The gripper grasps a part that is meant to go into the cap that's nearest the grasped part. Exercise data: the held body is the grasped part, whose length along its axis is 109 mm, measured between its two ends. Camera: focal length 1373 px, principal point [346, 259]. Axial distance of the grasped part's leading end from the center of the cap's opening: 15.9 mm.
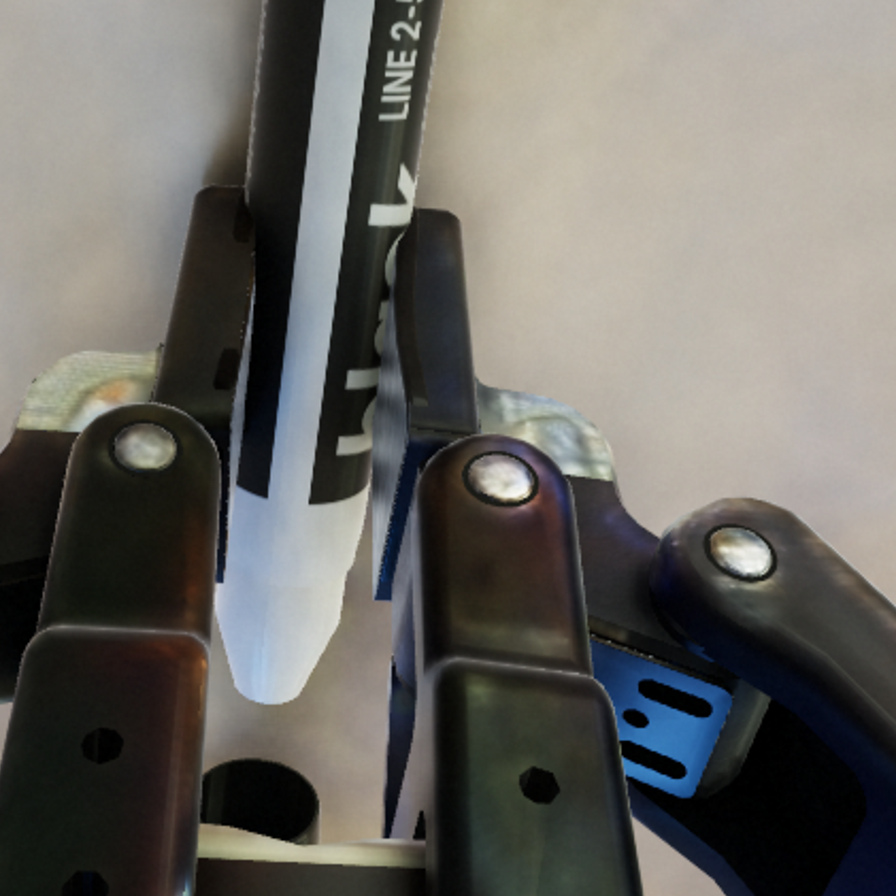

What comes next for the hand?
Move the part 1.5 mm closer to the camera. Then push it straight in.
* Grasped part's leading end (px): [268, 682]
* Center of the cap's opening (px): [255, 801]
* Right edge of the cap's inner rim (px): [316, 807]
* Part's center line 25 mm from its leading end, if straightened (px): [290, 492]
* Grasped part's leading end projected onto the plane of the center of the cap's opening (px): [255, 792]
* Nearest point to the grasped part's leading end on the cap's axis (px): [268, 690]
